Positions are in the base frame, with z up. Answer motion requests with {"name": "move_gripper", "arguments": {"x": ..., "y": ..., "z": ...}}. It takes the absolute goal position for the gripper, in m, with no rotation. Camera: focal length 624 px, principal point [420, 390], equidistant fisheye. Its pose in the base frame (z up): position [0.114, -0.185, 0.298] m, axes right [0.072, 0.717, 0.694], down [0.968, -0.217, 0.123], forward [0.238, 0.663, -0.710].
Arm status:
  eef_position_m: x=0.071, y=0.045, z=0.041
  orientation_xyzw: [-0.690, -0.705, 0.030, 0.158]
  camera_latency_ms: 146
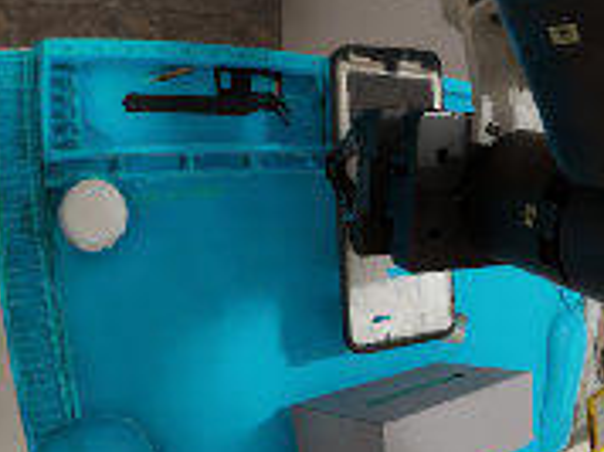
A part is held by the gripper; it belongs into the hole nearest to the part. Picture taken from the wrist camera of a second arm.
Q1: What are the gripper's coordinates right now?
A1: x=0.071, y=0.045, z=0.041
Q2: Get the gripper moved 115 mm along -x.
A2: {"name": "move_gripper", "arguments": {"x": -0.044, "y": 0.045, "z": 0.041}}
